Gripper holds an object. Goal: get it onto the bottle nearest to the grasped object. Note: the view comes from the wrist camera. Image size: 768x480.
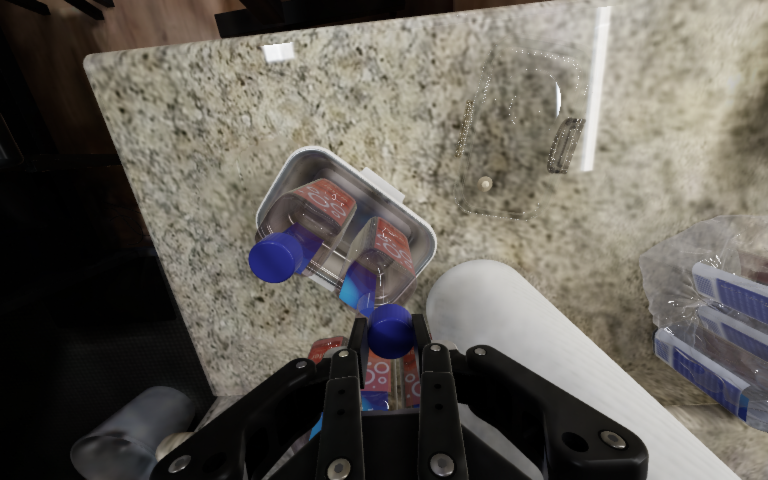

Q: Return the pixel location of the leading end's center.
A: x=390, y=324
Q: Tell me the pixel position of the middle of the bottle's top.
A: x=372, y=323
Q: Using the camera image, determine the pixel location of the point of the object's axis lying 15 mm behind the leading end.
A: x=390, y=338
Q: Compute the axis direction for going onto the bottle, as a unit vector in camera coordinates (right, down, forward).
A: [0.01, -0.32, 0.95]
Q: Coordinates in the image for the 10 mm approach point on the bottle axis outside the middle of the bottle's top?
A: x=371, y=332
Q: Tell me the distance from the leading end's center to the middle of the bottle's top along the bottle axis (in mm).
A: 6 mm
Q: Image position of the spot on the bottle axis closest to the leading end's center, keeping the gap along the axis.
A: x=371, y=328
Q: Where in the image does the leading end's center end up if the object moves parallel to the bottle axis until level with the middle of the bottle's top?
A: x=390, y=319
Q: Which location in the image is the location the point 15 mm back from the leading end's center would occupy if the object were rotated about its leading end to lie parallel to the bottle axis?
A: x=390, y=339
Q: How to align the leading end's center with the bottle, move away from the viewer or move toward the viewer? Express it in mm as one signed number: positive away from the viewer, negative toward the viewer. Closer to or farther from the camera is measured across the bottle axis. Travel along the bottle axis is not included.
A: 4
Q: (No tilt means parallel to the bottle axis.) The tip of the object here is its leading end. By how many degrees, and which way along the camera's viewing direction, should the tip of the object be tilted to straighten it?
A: 3.2° toward the camera
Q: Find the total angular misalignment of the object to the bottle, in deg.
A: 3.2°
